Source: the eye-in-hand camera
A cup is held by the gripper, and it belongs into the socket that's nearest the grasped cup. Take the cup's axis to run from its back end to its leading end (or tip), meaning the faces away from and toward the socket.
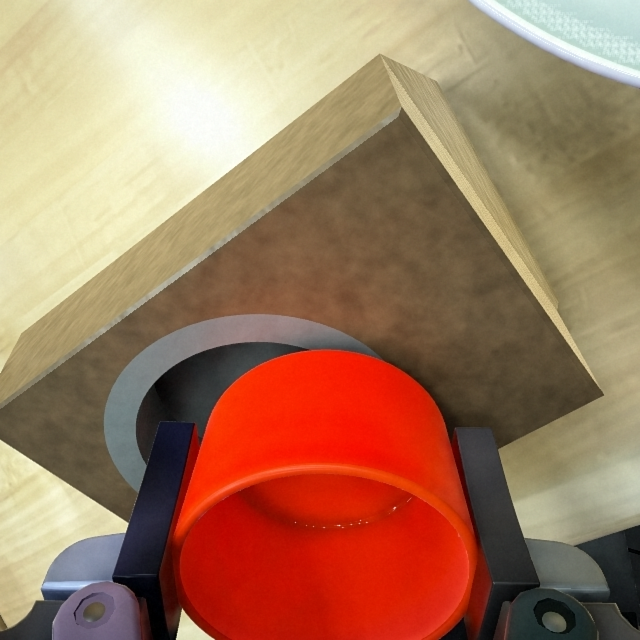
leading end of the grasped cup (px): (325, 441)
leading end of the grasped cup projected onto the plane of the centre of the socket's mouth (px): (325, 429)
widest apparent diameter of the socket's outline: 247 px
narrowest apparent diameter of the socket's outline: 175 px
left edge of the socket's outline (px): (136, 440)
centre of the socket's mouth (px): (260, 438)
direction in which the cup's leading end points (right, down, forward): [0.02, -0.52, 0.85]
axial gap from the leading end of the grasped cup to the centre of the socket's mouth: 4 mm
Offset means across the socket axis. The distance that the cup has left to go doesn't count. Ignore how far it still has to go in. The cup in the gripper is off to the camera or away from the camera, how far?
To the camera, 3 mm.
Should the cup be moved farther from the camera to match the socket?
Yes
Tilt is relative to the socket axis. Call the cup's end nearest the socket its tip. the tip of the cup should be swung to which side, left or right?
left
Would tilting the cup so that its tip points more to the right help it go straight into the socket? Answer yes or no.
no
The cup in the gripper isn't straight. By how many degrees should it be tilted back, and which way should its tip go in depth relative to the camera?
4°, tip toward the camera
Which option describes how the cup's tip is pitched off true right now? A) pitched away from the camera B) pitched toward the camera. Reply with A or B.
A
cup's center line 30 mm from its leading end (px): (323, 556)
